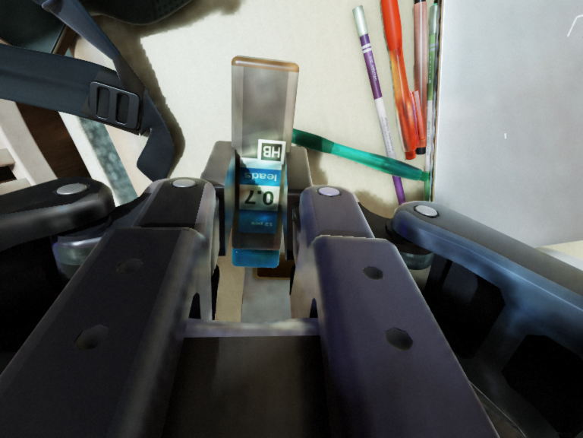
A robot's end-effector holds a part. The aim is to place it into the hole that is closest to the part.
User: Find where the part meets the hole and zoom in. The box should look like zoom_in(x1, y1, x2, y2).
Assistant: zoom_in(120, 100, 420, 400)
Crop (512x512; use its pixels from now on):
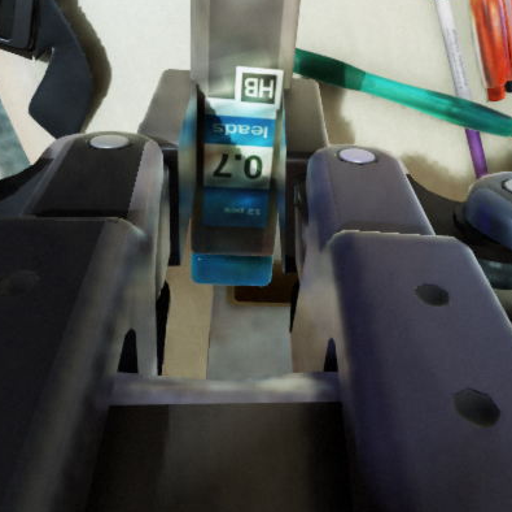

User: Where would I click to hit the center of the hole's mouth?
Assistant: (273, 282)

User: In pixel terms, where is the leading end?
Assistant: (231, 273)

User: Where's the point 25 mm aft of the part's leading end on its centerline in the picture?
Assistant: (236, 183)

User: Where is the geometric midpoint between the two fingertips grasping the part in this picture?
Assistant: (239, 126)

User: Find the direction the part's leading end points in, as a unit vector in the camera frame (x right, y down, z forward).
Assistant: [-0.10, 0.85, 0.51]

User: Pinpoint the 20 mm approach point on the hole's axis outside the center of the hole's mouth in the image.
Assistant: (281, 232)

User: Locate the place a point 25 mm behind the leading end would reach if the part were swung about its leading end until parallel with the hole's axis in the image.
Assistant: (236, 197)

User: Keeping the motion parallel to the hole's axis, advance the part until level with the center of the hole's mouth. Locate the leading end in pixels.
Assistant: (229, 310)

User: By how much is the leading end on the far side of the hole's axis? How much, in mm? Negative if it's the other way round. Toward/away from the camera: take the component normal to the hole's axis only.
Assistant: -11

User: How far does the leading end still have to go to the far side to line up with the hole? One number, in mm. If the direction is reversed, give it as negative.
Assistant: 11

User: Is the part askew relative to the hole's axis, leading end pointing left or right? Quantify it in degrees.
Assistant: 1.3° right

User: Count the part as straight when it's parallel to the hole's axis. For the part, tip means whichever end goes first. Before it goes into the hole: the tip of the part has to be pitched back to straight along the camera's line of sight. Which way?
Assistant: Away from the lens

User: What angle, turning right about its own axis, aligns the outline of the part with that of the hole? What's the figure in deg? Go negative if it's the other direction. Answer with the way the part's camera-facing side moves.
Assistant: 0.1

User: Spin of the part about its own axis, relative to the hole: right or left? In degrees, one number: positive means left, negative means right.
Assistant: 0.1
